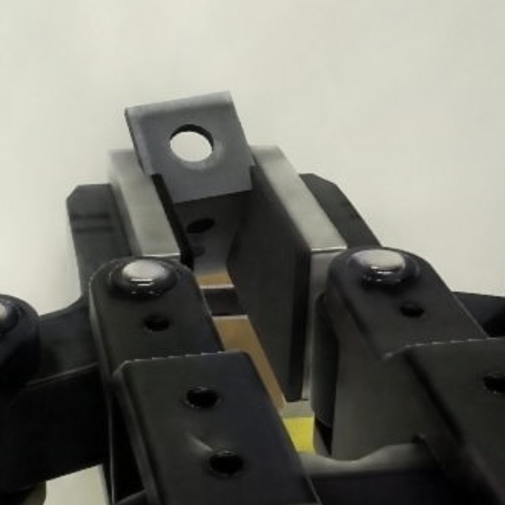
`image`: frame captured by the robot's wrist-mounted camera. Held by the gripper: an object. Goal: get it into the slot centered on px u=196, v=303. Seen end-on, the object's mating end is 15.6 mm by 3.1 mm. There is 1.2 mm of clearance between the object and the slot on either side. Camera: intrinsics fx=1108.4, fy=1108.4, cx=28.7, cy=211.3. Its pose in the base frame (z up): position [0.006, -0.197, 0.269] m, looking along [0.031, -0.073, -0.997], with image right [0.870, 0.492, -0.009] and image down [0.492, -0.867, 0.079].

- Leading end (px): (182, 271)
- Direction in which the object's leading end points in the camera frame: [-0.01, 0.48, 0.88]
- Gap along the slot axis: 29.7 mm
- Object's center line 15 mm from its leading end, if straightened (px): (192, 236)
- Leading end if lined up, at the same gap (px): (216, 245)
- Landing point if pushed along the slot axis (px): (166, 325)
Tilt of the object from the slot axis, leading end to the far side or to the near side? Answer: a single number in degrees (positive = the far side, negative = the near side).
-6
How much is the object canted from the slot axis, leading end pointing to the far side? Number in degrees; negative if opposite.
-6
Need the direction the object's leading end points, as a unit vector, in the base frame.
[0.26, -0.49, -0.84]
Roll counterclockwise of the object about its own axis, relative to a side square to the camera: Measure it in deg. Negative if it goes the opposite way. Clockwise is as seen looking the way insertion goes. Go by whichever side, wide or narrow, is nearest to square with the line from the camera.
30
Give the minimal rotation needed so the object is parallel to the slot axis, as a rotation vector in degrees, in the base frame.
[6, 1, 1]
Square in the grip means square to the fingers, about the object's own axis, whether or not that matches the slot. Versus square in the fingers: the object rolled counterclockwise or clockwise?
Counterclockwise
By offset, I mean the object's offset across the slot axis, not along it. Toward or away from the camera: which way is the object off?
Toward the camera
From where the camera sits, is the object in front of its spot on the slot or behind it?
in front
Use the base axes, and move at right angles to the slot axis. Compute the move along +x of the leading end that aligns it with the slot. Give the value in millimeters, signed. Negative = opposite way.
3.1
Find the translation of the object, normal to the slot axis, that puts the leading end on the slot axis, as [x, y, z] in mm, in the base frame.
[3.1, 6.2, -1.9]
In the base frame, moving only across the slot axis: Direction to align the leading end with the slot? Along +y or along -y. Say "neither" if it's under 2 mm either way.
+y
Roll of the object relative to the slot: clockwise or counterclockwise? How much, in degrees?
9° counterclockwise
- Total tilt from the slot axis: 6°
